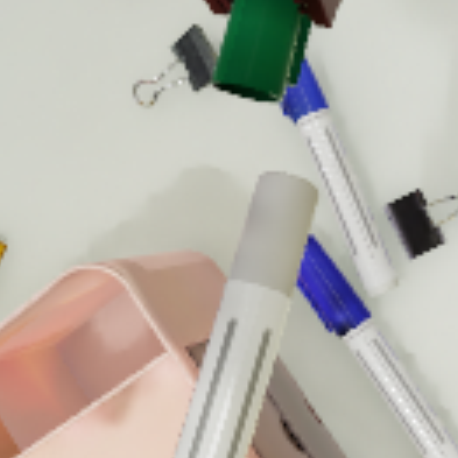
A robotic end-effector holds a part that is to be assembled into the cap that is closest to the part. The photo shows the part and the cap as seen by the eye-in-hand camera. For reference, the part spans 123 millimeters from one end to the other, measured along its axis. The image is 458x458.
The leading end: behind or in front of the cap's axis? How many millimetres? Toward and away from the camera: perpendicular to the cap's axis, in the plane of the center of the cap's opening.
Unclear from this view: probably between 13 mm in front and 6 mm behind. I'd look again from closer, or from another side.
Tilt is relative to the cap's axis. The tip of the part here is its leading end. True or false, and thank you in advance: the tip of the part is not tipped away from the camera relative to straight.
False
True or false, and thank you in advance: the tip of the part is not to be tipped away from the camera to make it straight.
True
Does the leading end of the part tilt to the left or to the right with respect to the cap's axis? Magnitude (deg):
2° right
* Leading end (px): (289, 183)
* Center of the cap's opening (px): (246, 93)
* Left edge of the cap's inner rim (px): (214, 85)
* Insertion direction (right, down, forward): [0.24, -0.97, 0.02]
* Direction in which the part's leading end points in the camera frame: [0.29, -0.92, 0.28]
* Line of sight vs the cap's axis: 81°
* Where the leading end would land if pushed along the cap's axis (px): (308, 103)
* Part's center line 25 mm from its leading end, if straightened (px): (260, 300)
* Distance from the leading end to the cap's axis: 15 mm
